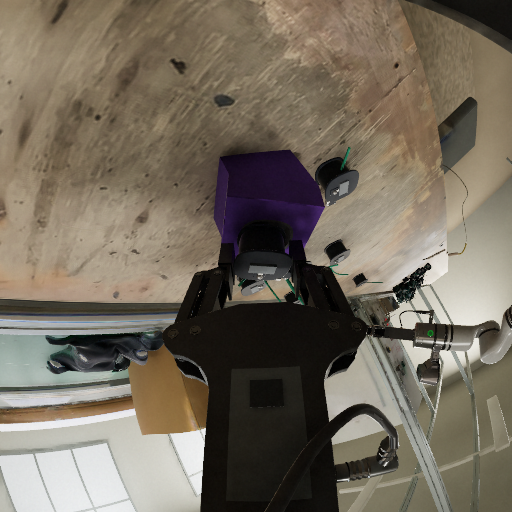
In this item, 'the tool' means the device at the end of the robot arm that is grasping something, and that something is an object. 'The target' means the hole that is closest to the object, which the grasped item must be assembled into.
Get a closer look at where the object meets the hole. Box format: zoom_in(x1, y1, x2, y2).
zoom_in(200, 200, 320, 320)
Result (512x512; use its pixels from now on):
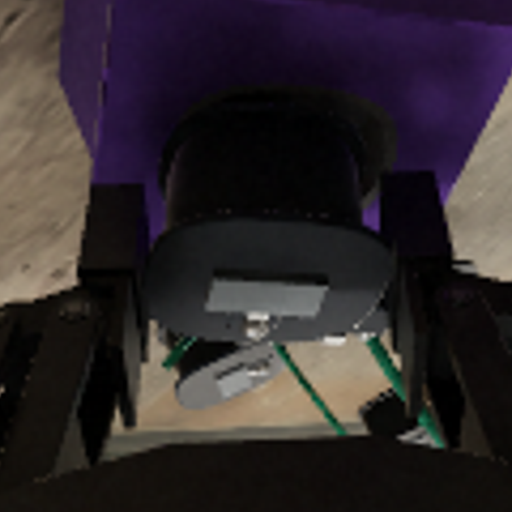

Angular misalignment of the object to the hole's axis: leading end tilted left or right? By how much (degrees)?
0 degrees

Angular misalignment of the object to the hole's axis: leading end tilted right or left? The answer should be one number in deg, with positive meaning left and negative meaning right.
0

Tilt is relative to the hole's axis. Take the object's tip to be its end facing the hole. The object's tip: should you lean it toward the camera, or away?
away

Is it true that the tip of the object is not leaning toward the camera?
No

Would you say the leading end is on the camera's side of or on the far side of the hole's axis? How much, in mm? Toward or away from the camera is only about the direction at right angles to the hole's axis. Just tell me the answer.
Camera's side, 2 mm

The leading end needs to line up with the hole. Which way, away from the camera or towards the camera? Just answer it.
Away

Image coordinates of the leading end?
(261, 165)

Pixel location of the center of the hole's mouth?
(281, 162)

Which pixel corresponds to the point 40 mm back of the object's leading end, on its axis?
(269, 406)

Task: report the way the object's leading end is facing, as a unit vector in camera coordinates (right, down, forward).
[-0.02, -0.85, 0.53]

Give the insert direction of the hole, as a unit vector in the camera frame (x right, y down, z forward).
[-0.02, -0.81, 0.58]

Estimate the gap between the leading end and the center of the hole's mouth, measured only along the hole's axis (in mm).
2 mm

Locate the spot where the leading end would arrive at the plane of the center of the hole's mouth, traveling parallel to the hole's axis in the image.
(260, 155)

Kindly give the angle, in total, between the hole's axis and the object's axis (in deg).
3 degrees
